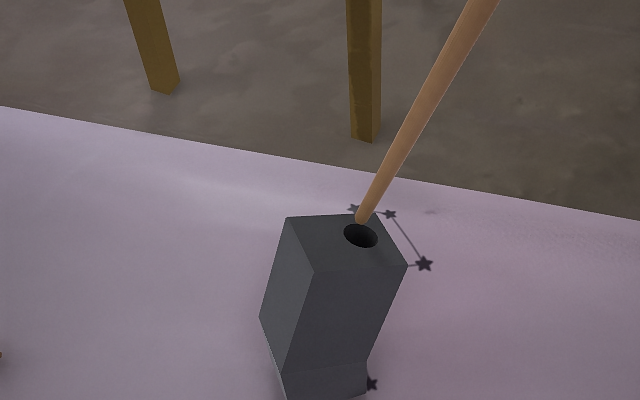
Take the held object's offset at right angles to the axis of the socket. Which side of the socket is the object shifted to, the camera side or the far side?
The far side, 4 mm.
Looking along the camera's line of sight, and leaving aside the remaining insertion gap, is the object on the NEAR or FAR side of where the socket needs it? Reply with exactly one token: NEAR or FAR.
FAR
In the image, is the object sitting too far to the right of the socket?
No
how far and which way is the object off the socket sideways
2 mm left
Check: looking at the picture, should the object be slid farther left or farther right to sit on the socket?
Farther right
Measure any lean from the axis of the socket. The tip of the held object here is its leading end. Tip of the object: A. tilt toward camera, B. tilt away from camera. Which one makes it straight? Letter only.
A
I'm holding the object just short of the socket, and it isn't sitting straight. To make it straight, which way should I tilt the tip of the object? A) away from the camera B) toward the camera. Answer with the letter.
B
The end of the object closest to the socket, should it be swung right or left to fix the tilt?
It should be swung right.
